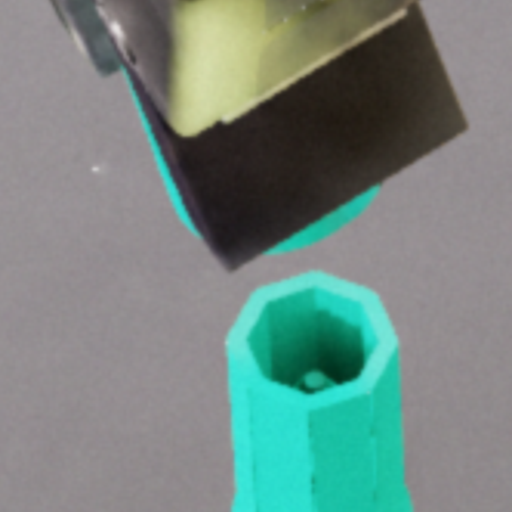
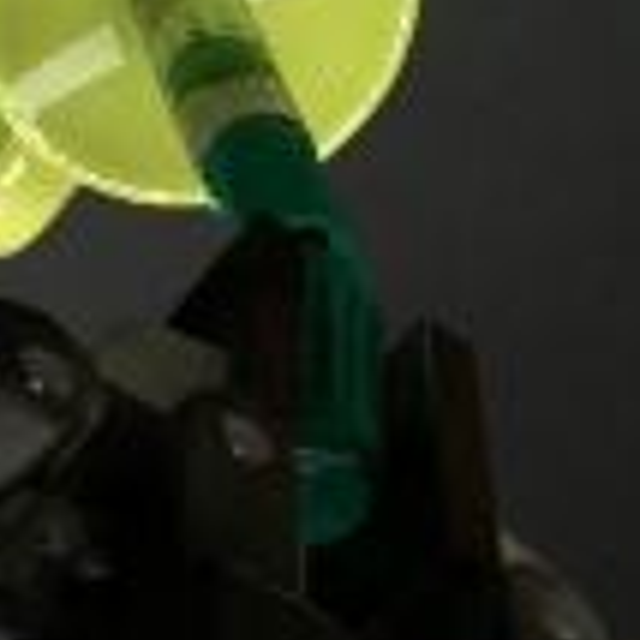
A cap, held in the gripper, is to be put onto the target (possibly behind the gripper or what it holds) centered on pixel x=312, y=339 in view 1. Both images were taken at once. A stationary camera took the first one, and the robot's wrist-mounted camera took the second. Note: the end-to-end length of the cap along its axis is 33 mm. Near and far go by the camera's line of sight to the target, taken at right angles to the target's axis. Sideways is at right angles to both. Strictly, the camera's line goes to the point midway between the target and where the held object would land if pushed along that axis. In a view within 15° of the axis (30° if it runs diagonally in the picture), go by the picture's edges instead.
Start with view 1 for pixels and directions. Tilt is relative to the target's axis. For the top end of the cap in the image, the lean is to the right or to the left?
left
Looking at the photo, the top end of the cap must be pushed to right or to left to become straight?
right
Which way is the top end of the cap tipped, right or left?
It's tipped left.
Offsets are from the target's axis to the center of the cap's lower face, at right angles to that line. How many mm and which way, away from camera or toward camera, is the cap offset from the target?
3.6 mm away from the camera.
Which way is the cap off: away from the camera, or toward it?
away
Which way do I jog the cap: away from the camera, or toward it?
toward
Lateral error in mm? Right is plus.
-1.6 mm
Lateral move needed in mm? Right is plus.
1.6 mm
